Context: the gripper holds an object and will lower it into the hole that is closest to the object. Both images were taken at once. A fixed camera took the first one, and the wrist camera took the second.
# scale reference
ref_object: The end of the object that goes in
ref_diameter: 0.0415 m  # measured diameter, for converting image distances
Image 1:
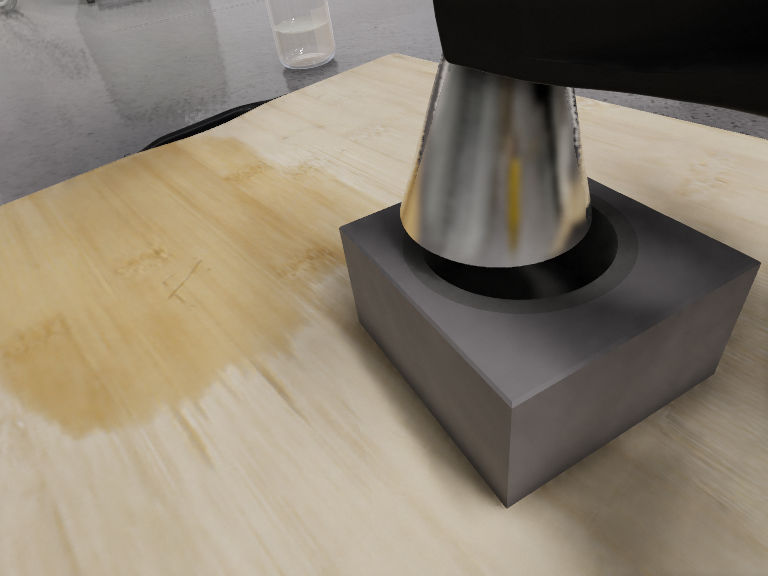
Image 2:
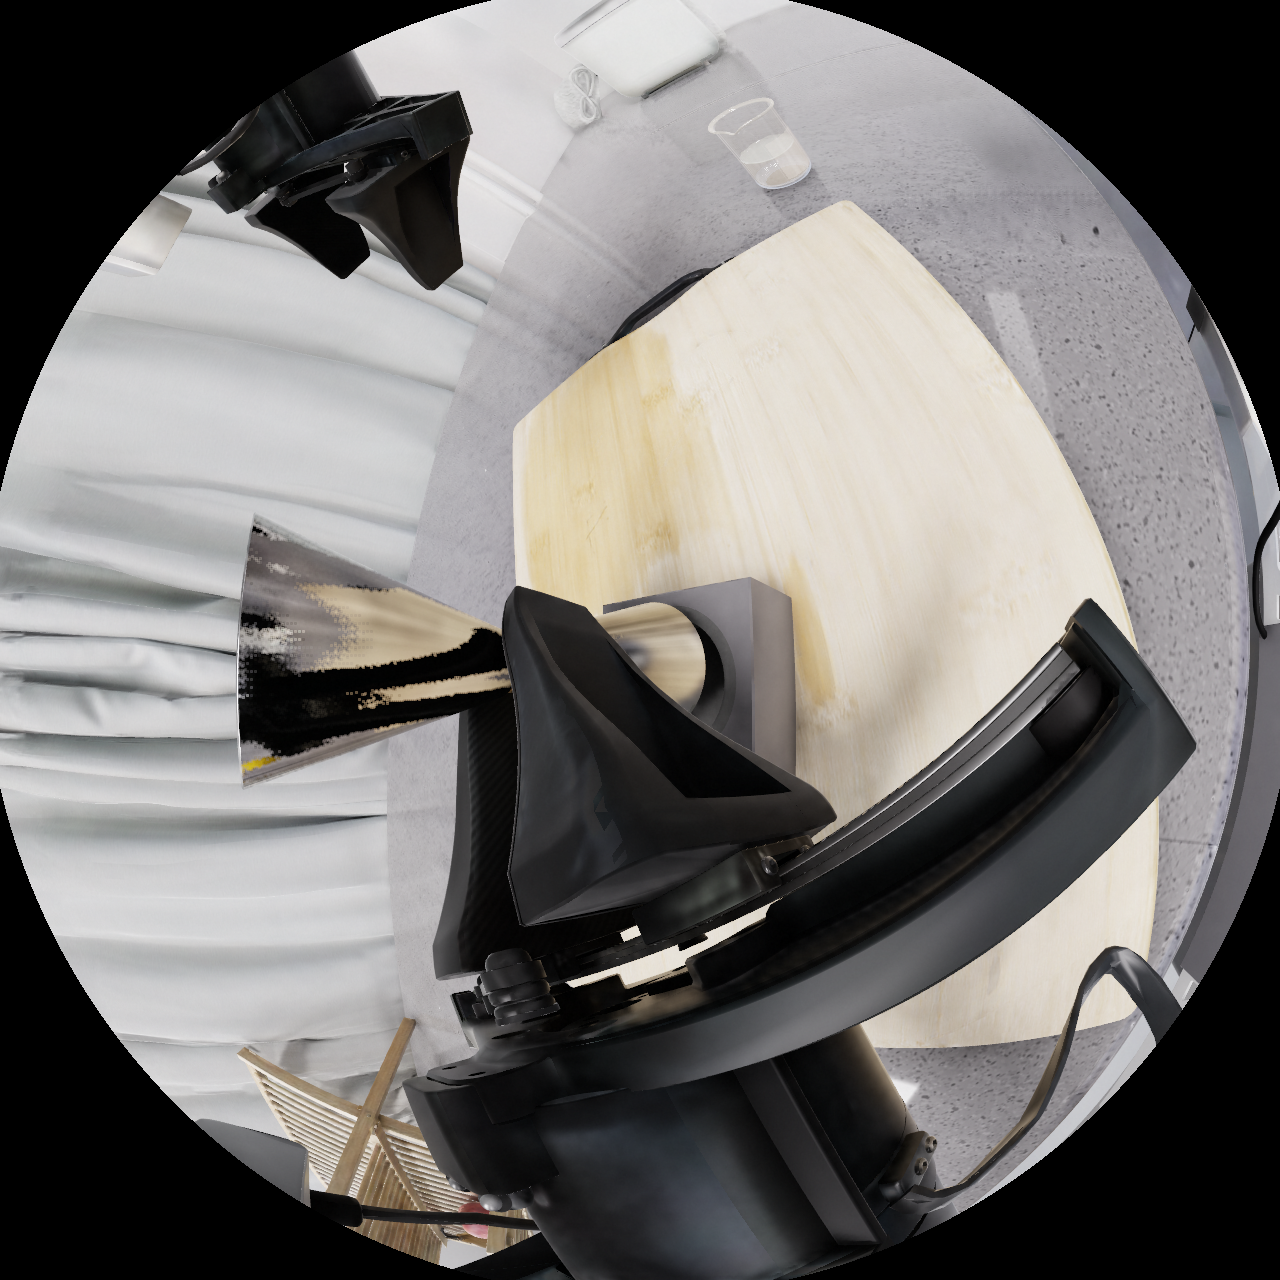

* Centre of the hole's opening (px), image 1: (514, 236)
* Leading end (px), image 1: (493, 208)
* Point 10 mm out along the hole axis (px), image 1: (516, 197)
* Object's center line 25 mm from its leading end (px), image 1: (500, 97)
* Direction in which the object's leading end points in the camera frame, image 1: [0.08, 0.74, 0.67]
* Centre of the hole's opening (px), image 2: (666, 683)
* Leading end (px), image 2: (649, 667)
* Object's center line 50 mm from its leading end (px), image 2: (519, 664)
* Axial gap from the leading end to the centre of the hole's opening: 5.9 mm
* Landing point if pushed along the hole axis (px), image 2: (661, 668)
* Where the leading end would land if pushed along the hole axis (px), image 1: (493, 230)
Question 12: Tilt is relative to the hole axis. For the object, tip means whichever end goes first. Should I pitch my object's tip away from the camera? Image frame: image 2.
No.
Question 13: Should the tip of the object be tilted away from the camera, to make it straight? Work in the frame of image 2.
No
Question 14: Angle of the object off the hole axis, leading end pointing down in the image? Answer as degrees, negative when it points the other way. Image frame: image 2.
-2.6
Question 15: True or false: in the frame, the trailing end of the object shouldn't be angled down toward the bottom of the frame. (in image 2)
True
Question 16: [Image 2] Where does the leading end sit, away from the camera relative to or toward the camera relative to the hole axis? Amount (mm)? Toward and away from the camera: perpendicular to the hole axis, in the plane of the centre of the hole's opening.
Away, 2.8 mm
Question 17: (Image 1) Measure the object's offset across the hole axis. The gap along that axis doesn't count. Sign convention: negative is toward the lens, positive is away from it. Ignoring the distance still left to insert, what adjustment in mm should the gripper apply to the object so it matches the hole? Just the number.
-2.2
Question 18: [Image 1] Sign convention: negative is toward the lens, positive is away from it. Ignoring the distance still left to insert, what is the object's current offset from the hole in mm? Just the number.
2.2
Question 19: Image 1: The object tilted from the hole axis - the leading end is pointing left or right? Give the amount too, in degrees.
Left, 2.8°
